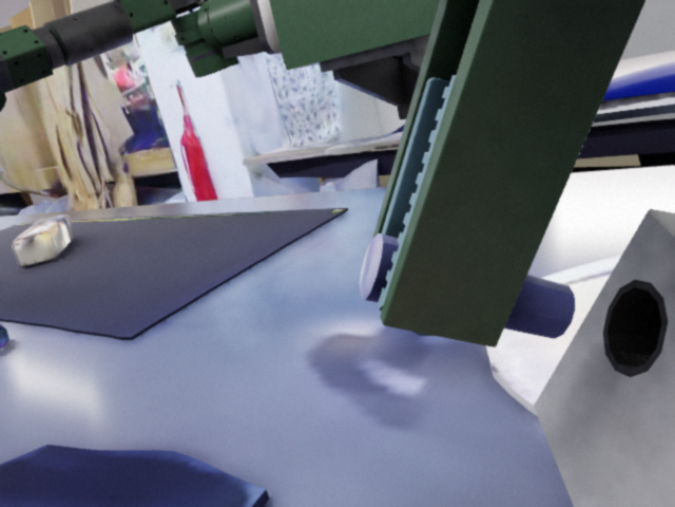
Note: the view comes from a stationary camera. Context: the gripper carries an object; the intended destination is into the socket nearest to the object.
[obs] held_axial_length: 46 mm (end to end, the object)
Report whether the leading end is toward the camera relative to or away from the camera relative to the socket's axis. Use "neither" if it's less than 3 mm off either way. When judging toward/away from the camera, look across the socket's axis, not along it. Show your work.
Leading end at [561, 312], socket at [632, 328]
Gap along the axis ≈ 14.3 mm
Pushed straight in, it lands at [620, 320]
Its miss has a component of 13.0 px away from the camera
Scale that way ≈ 2.97 px/mm
Offset = 13.0 / 2.97 = 4.4 mm
Answer: away
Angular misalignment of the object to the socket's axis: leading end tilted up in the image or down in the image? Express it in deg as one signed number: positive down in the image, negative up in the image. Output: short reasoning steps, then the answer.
Leading end at [561, 312]
30 mm back along its center line: [438, 284]
If it were straight, that would be at [434, 294]
The difference has a component of 9.5 px up in the image
At about 4.57 px/mm, that's 9.5 / 4.57 = 2.1 mm
Its tail end leans asin(2.1 / 30) = 4° that way, so its leading end points down in the image
Answer: +4
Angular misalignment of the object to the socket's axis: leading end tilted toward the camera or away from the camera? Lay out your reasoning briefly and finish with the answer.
If it were straight, the object would be seen about 60° from end-on
It's seen about 57° from end-on
Its tail end leans 60 - 57 = 3° toward the camera, so its leading end points away from the camera
Answer: away
